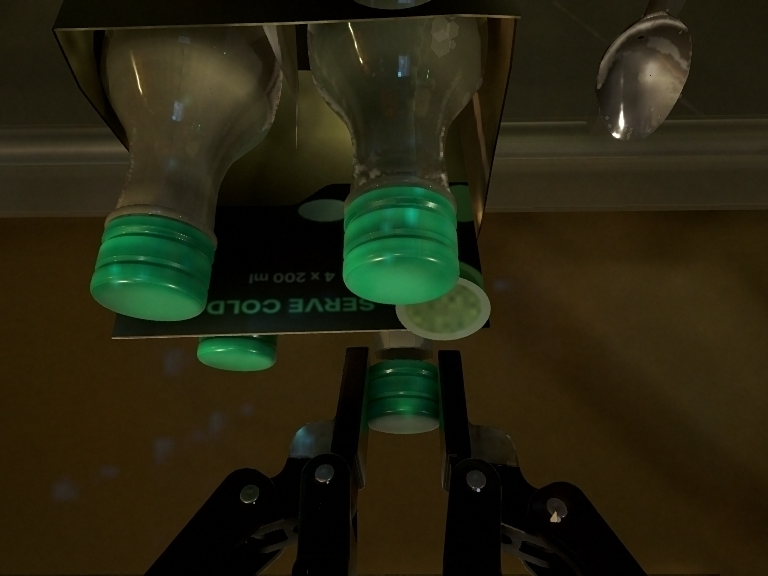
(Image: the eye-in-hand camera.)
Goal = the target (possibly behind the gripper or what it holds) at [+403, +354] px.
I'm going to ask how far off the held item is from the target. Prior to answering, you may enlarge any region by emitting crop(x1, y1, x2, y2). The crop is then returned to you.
crop(350, 320, 470, 440)
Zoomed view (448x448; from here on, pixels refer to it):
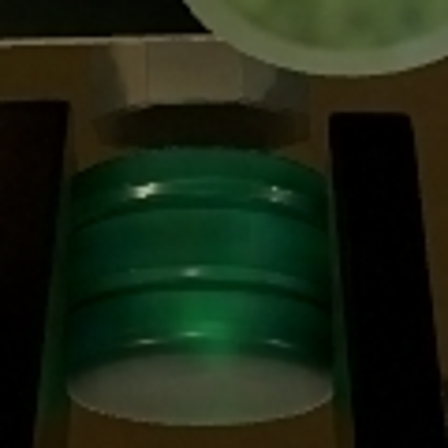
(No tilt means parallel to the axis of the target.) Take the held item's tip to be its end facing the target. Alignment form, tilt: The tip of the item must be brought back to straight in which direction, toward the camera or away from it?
The tip must be brought back 7° toward the camera.
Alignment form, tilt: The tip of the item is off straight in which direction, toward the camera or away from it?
The tip is off straight by 7° away from the camera.
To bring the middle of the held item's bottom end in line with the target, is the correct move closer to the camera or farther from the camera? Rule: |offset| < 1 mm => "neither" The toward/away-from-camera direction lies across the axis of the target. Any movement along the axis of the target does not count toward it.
closer
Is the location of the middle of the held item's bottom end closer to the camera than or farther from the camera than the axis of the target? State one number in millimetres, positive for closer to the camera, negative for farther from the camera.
-4.0
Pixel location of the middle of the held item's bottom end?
[199, 198]
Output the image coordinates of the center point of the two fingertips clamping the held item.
[202, 173]
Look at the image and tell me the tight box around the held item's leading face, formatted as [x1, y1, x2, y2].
[57, 142, 342, 248]
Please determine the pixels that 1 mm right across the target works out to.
11.3
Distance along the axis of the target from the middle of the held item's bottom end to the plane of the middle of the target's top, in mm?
5.1 mm
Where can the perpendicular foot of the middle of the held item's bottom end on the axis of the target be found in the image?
[202, 187]
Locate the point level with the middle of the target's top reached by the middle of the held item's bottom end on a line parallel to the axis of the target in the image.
[198, 143]
